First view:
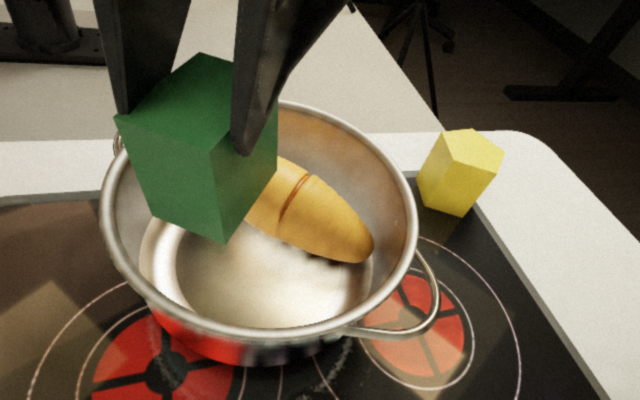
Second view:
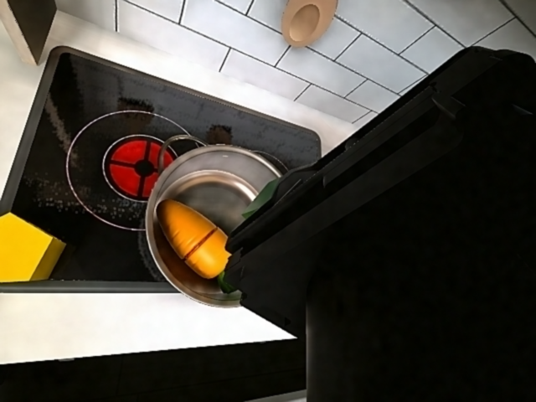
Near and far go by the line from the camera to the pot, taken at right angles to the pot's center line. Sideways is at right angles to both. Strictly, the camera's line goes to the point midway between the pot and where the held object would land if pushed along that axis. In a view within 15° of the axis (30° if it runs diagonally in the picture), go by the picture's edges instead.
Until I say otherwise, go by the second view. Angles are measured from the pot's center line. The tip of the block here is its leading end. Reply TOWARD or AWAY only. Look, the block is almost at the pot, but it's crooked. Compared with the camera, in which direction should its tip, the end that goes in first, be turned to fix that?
AWAY
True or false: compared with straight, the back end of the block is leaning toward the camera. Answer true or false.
false
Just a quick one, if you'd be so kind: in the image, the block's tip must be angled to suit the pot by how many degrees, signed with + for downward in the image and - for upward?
+4°
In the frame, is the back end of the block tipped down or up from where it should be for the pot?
down
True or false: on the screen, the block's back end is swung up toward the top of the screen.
False
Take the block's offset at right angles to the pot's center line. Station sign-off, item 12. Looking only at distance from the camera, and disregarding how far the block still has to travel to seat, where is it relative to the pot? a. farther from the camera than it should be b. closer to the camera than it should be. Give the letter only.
a
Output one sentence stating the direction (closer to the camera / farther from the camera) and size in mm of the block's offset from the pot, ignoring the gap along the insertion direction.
The block is 23.1 mm farther from the camera.
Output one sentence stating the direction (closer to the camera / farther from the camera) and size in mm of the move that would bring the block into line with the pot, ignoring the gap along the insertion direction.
Move it 23.1 mm closer to the camera.
